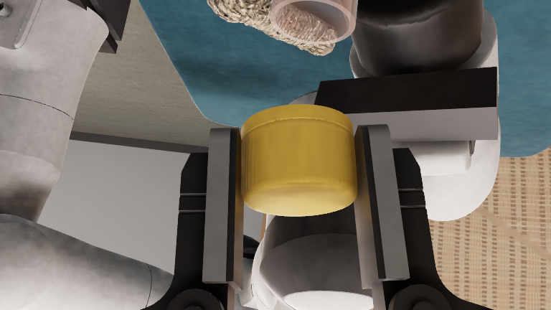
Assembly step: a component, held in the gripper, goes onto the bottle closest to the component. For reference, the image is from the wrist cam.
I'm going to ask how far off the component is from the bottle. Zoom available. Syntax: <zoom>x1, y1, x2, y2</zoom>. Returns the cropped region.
<zoom>180, 0, 460, 280</zoom>
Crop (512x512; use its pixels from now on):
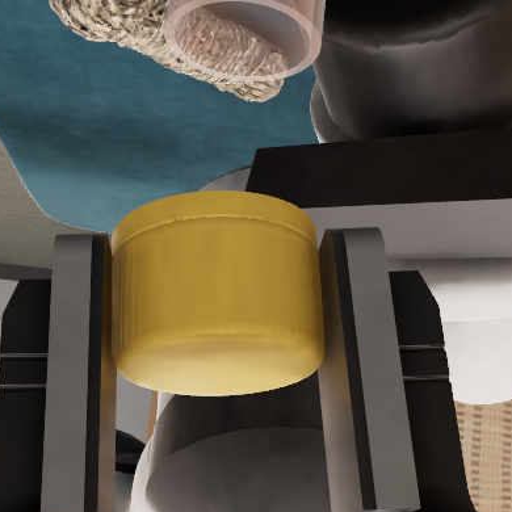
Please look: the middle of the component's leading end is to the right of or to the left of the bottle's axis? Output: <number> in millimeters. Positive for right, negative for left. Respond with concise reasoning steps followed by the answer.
Leading end at (213, 240), bottle at (241, 42)
Gap along the axis ≈ 33.7 mm
Pushed straight on, it lands at (237, 41)
Its miss has a component of 3.9 px left
Scale that way ≈ 6.24 px/mm
Offset = 3.9 / 6.24 = 0.6 mm
So: -0.6
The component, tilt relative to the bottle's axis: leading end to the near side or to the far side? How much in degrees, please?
8 degrees to the far side
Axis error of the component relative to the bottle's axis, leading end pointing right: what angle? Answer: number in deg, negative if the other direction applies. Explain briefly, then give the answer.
Leading end at (213, 240)
20 mm back along its center line: (218, 368)
If it were straight, that would be at (198, 371)
The difference has a component of 19.6 px right
At about 7.03 px/mm, that's 19.6 / 7.03 = 2.8 mm
Its rear end leans asin(2.8 / 20) = 8° that way, so its leading end points left
So: -8
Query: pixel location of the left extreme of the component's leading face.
(112, 241)
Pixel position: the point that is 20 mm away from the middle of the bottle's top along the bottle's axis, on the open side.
(228, 157)
